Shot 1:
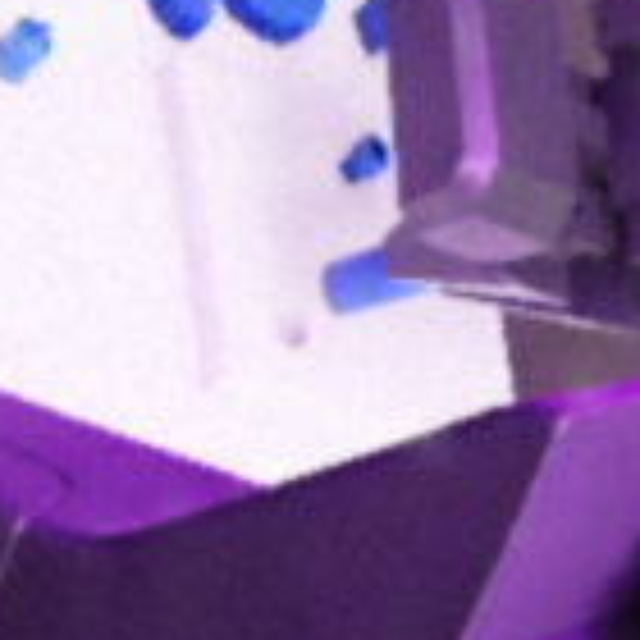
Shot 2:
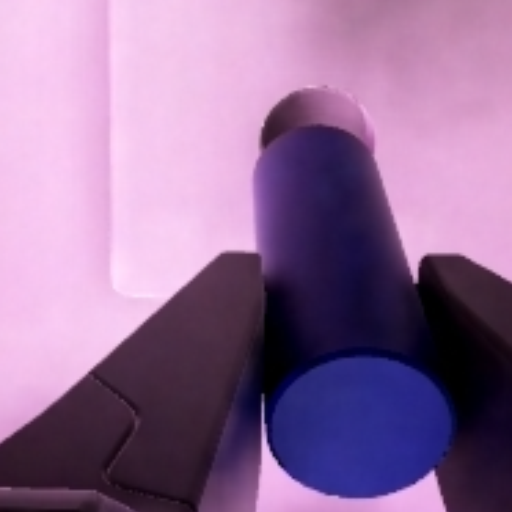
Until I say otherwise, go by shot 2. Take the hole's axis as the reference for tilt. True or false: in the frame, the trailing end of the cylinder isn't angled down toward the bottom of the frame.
False
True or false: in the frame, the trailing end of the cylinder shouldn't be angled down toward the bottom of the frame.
True
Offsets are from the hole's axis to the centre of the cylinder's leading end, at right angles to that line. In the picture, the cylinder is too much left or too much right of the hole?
Too much left
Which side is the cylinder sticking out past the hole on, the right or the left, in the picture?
left
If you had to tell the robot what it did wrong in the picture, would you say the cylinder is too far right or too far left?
I'd say it's too far left.
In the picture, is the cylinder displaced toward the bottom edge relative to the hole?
Yes
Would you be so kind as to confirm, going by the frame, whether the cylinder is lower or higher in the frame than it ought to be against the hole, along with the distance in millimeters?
Lower, 1.1 mm
